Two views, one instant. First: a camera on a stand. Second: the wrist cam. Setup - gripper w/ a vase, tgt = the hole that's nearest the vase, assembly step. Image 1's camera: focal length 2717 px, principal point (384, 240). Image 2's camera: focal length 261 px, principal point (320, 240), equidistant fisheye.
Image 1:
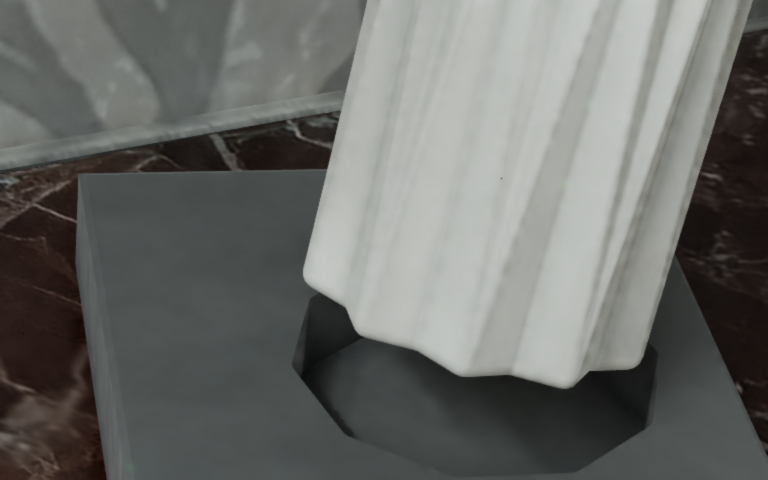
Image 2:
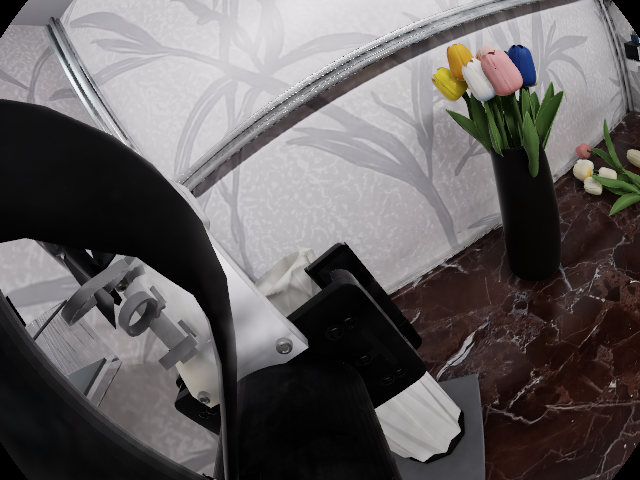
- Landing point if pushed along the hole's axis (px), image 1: (463, 369)
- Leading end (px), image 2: (427, 428)
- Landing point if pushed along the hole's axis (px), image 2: (431, 431)
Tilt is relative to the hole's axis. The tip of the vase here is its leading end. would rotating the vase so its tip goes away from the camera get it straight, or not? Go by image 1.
yes
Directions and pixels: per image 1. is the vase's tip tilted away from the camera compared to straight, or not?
no
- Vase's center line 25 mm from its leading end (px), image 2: (418, 421)
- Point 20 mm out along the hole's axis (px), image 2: (424, 425)
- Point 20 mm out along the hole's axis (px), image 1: (487, 290)
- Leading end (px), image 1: (472, 307)
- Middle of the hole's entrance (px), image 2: (428, 428)
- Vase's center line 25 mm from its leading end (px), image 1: (499, 210)
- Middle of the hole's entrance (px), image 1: (477, 359)
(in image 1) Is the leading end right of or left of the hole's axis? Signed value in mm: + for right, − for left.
-2.8
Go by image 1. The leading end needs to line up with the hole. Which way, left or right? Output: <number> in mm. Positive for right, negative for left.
2.8
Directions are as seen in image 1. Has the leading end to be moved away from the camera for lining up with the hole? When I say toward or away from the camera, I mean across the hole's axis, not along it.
Yes
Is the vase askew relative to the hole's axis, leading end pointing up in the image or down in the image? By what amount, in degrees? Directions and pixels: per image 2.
11.8 deg down
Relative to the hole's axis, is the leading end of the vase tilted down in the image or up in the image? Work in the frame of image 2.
Down
